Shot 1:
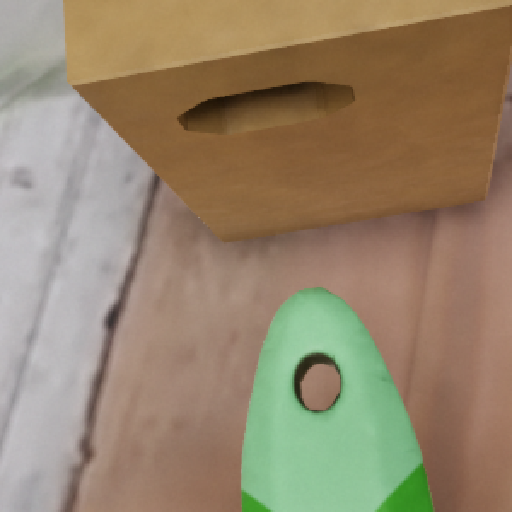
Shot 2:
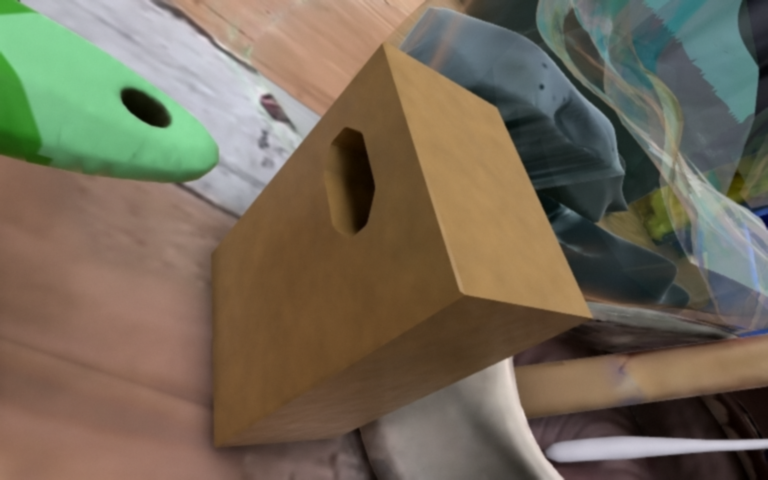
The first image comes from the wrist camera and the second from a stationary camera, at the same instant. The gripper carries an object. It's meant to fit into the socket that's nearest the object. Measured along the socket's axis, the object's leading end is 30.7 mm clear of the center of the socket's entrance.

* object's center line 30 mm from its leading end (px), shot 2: (37, 86)
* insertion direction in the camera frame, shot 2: [0.76, 0.19, 0.62]
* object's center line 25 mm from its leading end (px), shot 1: (330, 453)
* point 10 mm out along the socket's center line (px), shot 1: (274, 165)
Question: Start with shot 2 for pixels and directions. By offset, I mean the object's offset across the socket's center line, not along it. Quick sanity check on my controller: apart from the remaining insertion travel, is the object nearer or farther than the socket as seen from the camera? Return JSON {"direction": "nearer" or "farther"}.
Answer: {"direction": "farther"}
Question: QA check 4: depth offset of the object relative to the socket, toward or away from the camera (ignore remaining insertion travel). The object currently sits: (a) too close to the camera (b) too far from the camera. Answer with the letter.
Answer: b
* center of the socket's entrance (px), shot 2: (347, 180)
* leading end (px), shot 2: (214, 159)
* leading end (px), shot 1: (309, 291)
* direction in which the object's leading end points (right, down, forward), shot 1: [-0.11, -0.87, 0.49]
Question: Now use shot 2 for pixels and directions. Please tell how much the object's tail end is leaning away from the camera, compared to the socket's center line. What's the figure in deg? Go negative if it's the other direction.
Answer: -6
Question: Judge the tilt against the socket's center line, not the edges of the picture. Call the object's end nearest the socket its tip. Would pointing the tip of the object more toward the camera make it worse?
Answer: No
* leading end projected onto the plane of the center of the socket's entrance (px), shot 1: (286, 114)
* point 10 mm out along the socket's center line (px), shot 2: (311, 168)
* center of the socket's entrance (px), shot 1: (266, 109)
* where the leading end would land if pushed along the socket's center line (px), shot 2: (340, 197)
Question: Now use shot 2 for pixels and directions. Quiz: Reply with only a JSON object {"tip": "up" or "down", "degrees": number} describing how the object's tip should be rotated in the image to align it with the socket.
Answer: {"tip": "up", "degrees": 6}
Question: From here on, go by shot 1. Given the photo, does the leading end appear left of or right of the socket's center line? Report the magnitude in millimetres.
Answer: right, 3 mm
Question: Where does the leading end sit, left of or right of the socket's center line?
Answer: right
